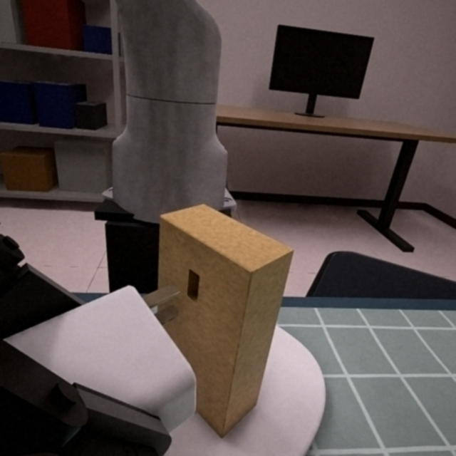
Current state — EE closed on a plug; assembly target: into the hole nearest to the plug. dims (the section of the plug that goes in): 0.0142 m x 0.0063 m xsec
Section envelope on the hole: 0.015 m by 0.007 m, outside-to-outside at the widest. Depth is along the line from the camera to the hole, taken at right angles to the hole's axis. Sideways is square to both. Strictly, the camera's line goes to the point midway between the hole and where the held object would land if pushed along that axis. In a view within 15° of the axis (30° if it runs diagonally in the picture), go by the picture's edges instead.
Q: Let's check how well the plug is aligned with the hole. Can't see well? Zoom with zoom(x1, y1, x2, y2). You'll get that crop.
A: zoom(90, 210, 310, 430)
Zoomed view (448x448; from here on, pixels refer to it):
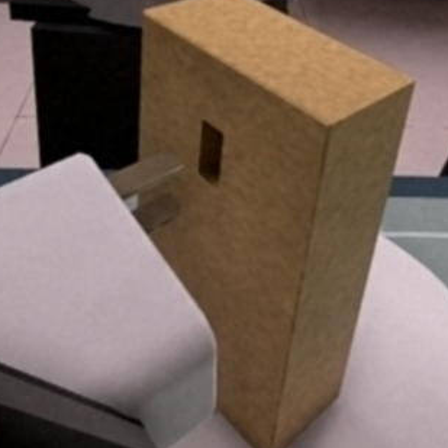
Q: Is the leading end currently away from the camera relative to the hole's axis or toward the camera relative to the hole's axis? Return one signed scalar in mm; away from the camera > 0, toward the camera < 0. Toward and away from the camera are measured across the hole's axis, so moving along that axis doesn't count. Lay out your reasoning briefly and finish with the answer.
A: Leading end at (178, 181), hole at (210, 154)
Gap along the axis ≈ 13.1 mm
Pushed straight in, it lands at (226, 157)
Its miss has a component of 13.7 px toward the camera
Scale that way ≈ 2.62 px/mm
Offset = 13.7 / 2.62 = 5.2 mm
Answer: -5.2
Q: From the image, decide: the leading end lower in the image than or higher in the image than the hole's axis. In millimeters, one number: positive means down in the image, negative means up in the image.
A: 2.1
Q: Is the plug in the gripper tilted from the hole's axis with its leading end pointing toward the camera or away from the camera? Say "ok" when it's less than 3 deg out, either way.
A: toward
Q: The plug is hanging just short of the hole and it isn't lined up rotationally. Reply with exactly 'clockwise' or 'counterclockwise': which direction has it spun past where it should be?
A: clockwise
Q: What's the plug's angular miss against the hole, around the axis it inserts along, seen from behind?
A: 5 degrees clockwise
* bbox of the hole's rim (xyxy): [197, 118, 223, 189]
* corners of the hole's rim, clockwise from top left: (202, 118), (223, 133), (218, 189), (197, 173)
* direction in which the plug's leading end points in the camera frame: [0.79, -0.31, 0.53]
